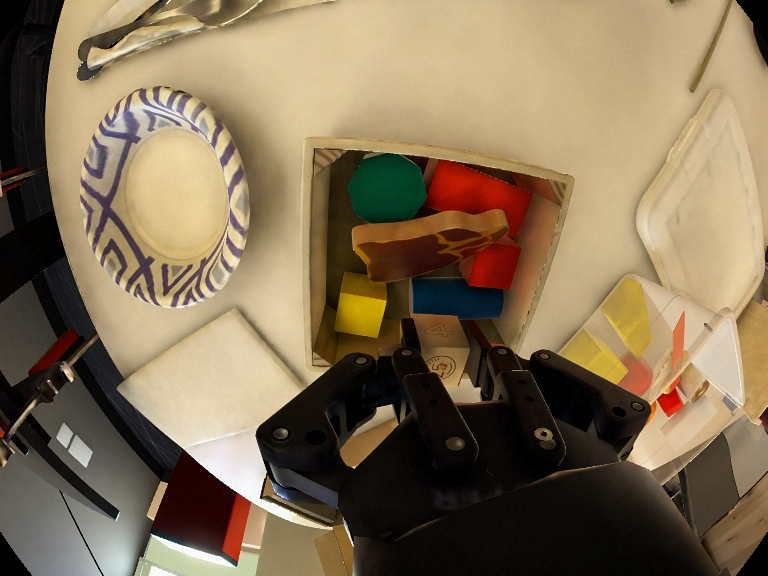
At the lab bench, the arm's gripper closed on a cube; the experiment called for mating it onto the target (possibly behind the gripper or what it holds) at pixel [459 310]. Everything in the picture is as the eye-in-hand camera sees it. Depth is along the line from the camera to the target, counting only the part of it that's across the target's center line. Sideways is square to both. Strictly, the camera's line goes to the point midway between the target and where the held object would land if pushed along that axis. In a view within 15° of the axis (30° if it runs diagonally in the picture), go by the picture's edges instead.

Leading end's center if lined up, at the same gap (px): (466, 326)
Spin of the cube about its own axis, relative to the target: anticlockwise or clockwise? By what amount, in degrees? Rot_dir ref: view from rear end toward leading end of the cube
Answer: Clockwise, 6.1°
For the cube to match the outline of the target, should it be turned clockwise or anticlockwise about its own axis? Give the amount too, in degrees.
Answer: Anticlockwise, 6.1°
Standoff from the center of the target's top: 19 mm
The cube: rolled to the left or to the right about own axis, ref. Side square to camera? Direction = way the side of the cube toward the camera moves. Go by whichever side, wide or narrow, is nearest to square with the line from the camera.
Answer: Right
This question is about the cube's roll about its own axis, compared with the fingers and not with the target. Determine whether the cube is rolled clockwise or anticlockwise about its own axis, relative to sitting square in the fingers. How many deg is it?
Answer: Clockwise, 4.9°
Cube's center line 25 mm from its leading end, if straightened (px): (435, 361)
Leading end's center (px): (429, 334)
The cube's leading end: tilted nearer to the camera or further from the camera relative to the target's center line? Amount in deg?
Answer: Nearer, 1.5°
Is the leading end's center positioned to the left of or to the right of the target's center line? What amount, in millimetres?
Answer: Left, 23 mm
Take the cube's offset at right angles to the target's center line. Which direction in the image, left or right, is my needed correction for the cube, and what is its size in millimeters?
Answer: Right, 23 mm
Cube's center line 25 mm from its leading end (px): (436, 362)
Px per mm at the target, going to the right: 1.5
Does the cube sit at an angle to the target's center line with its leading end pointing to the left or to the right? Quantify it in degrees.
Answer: Left, 0.3°
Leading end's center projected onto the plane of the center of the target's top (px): (425, 317)
